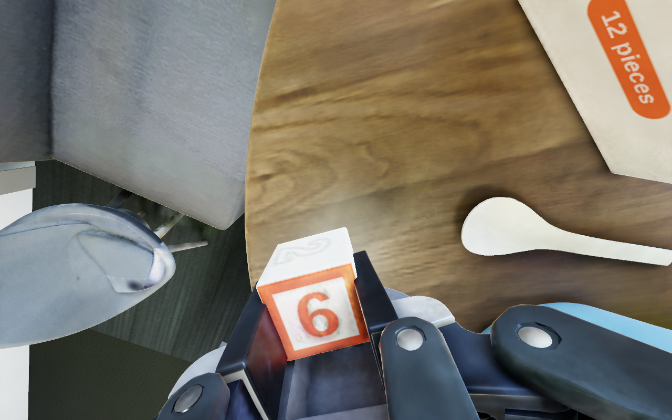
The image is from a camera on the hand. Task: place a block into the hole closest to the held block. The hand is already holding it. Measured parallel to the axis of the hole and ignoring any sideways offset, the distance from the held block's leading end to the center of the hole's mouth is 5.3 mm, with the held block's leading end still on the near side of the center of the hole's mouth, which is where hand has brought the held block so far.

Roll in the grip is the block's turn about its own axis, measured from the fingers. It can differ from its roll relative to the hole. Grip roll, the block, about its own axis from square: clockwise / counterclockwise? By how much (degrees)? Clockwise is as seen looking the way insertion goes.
3° clockwise

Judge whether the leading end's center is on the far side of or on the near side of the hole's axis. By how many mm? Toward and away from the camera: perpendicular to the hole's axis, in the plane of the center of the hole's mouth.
12 mm to the far side

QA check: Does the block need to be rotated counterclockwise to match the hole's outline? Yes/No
No

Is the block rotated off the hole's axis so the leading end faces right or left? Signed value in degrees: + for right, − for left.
+1

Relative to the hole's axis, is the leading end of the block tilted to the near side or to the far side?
Near side

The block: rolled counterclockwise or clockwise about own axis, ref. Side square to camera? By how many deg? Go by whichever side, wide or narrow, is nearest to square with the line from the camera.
13° clockwise
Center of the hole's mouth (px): [341, 354]
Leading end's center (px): [330, 319]
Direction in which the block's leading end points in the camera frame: [0.26, 0.93, 0.26]
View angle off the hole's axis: 40°
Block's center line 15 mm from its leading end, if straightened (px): [320, 287]
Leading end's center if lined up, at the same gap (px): [338, 343]
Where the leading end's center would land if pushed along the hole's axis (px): [333, 329]
